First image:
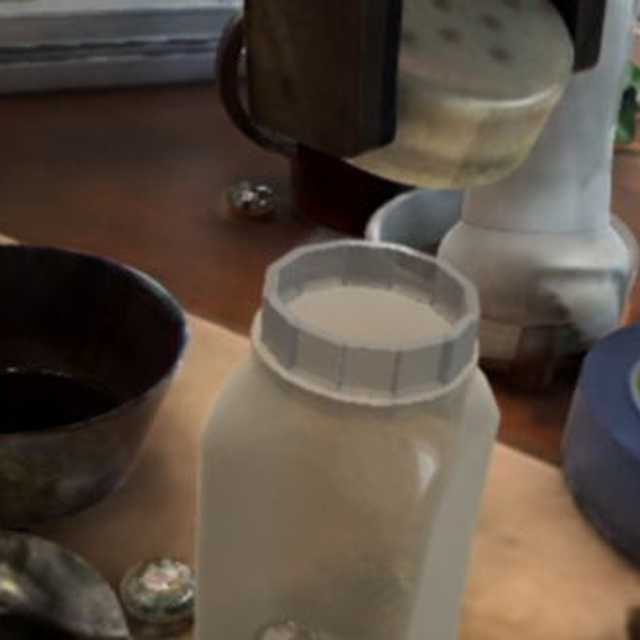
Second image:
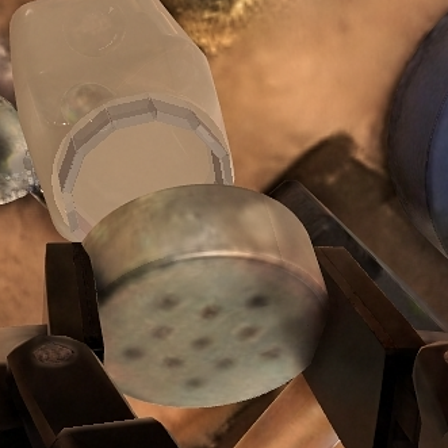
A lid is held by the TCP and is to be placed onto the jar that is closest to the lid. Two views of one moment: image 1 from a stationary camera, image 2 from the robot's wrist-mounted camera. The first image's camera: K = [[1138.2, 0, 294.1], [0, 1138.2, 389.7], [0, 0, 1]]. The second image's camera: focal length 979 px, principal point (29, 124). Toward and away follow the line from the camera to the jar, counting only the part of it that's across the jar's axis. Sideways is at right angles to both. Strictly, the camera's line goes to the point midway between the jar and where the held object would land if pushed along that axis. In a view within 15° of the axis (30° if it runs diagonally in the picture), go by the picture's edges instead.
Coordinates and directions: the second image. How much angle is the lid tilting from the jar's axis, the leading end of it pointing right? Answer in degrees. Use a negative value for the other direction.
+10
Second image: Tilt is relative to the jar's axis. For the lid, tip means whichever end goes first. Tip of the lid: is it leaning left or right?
Right.
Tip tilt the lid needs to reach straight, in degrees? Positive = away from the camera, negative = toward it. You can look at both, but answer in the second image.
+16°
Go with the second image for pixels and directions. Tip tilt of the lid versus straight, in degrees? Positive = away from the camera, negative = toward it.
-16°
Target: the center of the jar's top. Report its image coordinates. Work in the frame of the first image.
(371, 290)
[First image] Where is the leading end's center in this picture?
(400, 97)
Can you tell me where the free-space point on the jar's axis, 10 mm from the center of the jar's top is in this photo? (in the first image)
(378, 234)
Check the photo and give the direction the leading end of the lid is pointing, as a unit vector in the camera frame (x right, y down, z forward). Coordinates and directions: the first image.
[-0.26, 0.61, 0.74]
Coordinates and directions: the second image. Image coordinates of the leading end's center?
(190, 265)
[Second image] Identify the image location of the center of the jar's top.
(148, 193)
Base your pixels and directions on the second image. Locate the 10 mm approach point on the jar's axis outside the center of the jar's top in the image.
(157, 215)
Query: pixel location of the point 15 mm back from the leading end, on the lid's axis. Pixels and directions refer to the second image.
(203, 334)
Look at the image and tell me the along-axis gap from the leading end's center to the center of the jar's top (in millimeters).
31.6 mm
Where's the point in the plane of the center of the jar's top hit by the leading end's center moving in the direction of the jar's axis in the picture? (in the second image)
(157, 190)
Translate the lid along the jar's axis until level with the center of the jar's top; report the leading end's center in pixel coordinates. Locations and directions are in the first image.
(375, 285)
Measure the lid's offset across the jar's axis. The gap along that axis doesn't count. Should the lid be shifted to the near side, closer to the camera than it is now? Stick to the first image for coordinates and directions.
Yes
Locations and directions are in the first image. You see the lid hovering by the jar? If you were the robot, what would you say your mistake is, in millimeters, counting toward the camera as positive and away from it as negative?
-1.7 mm
